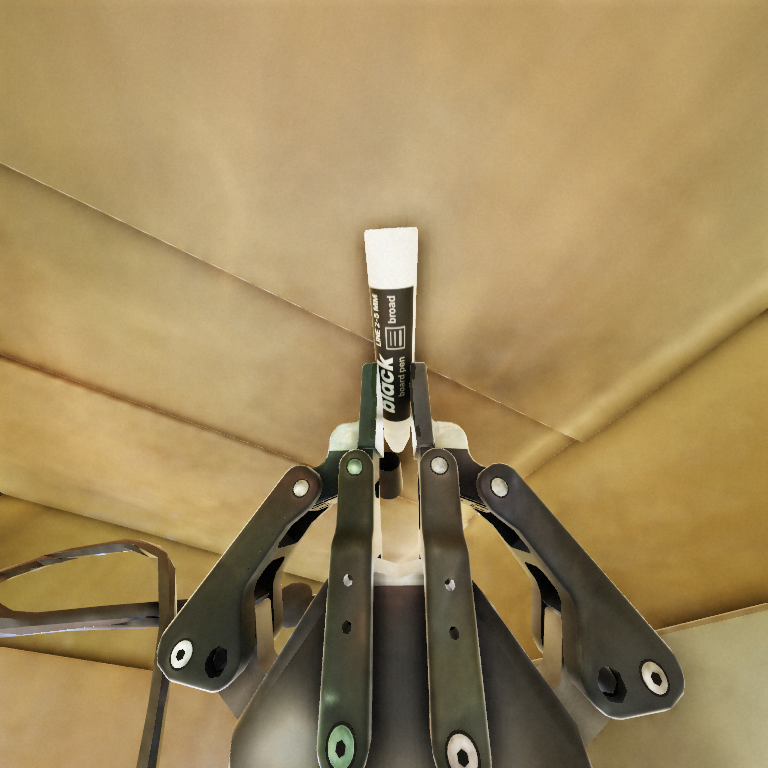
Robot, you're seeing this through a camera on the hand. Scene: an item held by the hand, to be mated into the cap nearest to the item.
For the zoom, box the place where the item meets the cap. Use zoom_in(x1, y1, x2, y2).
zoom_in(300, 350, 440, 490)
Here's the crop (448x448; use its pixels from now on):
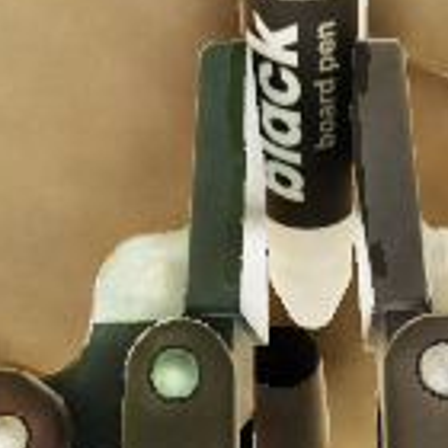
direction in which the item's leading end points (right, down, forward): [0.05, 0.83, 0.56]
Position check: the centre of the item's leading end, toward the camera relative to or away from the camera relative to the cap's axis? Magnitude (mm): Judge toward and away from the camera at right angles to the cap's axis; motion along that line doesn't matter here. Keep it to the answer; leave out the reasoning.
away, 3.5 mm
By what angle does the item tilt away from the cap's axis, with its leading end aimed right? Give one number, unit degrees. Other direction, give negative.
1.0
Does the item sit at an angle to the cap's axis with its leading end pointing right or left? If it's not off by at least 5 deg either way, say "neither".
neither
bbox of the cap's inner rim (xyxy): [241, 327, 319, 388]
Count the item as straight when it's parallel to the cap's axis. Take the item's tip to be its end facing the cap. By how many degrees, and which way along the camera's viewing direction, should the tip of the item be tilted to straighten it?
3.6° toward the camera
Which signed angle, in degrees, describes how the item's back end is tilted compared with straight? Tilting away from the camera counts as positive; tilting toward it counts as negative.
-3.6°
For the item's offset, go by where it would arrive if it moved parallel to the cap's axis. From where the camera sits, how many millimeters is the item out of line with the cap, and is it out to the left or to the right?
6.0 mm, to the right
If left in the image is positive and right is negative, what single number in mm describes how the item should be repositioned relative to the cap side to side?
+6.0 mm
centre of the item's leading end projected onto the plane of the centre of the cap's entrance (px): [311, 341]
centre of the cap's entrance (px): [280, 356]
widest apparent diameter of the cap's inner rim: 78 px
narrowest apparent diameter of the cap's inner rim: 61 px
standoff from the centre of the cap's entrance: 8.2 mm
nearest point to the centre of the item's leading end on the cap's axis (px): [279, 325]
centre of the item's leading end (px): [311, 310]
